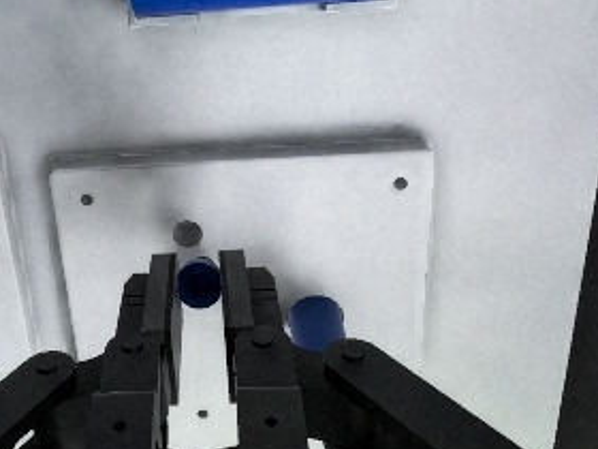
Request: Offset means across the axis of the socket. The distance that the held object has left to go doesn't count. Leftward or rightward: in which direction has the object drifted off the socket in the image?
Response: Rightward

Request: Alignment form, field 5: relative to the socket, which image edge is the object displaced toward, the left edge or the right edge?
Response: Right edge

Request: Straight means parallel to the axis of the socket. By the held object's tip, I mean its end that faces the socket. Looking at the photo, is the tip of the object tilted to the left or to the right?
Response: To the right.

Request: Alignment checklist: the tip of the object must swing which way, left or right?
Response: left

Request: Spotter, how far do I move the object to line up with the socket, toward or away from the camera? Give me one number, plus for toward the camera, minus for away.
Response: +9 mm

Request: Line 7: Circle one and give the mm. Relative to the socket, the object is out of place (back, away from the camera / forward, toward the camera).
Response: Back, away from the camera, 9 mm

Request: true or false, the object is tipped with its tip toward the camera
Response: false
